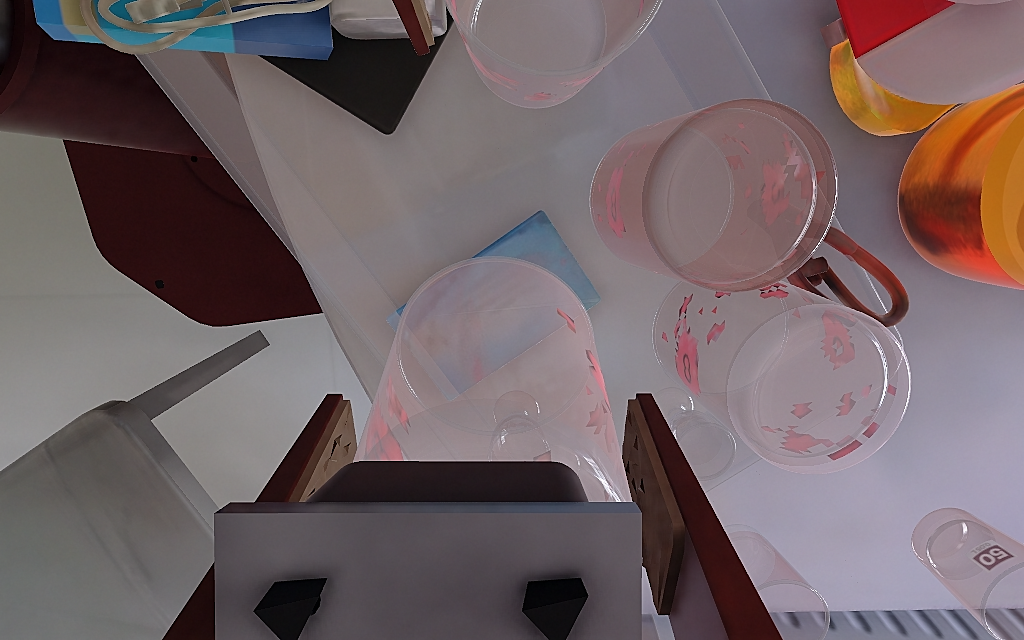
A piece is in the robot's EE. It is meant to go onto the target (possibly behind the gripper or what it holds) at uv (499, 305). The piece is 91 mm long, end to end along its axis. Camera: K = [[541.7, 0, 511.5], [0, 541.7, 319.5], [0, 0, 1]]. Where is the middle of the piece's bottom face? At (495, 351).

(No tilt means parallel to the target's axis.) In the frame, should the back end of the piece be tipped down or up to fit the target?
up
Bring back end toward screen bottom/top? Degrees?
Toward screen top, 10.4°
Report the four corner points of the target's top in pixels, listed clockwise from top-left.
(394, 310), (542, 207), (604, 300), (459, 396)
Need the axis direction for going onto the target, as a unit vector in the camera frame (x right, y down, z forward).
[-0.02, -0.22, 0.98]
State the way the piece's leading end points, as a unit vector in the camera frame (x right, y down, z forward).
[-0.01, -0.39, 0.92]
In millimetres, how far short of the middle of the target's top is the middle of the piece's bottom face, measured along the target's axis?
Hard to tell from nearly end-on: about 70 to 97 mm. A look from the side would settle it.
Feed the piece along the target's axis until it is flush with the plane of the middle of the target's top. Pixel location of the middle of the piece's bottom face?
(497, 306)
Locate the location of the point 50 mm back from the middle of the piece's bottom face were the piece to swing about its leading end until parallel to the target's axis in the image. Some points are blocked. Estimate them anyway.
(492, 406)
